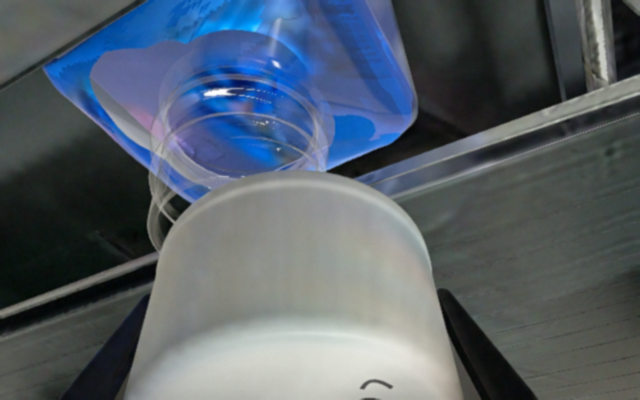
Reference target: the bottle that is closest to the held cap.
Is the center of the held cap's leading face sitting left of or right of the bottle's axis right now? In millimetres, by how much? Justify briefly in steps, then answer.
Leading end at (295, 280), bottle at (237, 237)
Gap along the axis ≈ 16.6 mm
Pushed straight on, it lands at (295, 200)
Its miss has a component of 55.8 px right
Scale that way ≈ 5.52 px/mm
Offset = 55.8 / 5.52 = 10.1 mm
Answer: Right, 10.1 mm
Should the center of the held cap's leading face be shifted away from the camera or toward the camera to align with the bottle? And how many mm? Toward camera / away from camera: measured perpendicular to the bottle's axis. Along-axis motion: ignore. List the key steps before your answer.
Leading end at (295, 280), bottle at (237, 237)
Gap along the axis ≈ 16.6 mm
Pushed straight on, it lands at (295, 200)
Its miss has a component of 39.9 px toward the camera
Scale that way ≈ 3.55 px/mm
Offset = 39.9 / 3.55 = 11.2 mm
Answer: Away, 11.2 mm
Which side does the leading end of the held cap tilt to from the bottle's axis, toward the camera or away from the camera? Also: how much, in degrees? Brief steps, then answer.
If it were straight, the held cap would be seen about 56° from end-on
It's seen about 45° from end-on
Its rear end leans 56 - 45 = 11° toward the camera, so its leading end points away from the camera
Answer: Away, 11 degrees
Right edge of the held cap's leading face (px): (425, 286)
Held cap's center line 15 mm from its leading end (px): (295, 363)
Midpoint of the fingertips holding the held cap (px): (305, 324)
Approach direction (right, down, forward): [-0.03, -0.74, 0.67]
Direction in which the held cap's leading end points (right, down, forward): [-0.04, -0.59, 0.81]
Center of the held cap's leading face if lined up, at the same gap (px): (230, 315)
